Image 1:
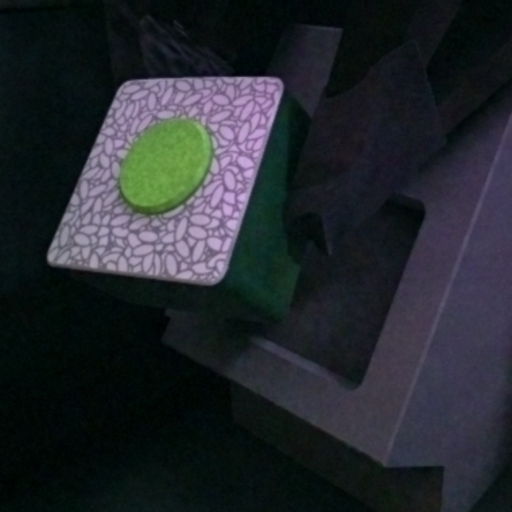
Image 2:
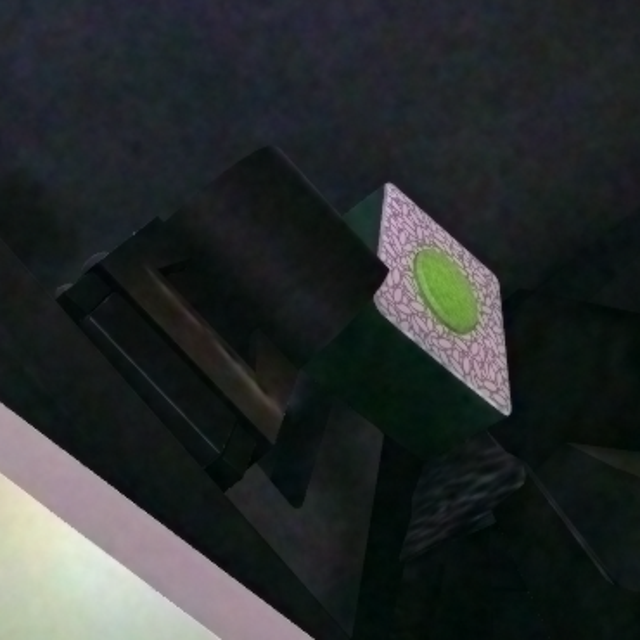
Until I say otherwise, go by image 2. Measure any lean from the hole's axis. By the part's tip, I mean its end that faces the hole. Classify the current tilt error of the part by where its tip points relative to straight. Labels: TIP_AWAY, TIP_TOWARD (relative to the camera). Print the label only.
TIP_AWAY
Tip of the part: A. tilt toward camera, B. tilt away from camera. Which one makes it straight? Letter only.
A
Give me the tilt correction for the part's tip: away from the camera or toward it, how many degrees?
Toward the camera, 11°
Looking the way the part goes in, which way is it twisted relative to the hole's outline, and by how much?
Counterclockwise, 14°
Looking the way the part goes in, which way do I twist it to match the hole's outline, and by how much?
Clockwise, 14°
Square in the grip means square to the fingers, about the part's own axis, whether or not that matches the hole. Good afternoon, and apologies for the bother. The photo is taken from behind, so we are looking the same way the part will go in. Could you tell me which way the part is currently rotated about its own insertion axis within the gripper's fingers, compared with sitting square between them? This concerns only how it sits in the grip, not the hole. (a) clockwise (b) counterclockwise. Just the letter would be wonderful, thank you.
b
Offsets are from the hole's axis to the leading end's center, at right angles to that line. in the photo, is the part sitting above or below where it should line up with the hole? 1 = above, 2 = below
2
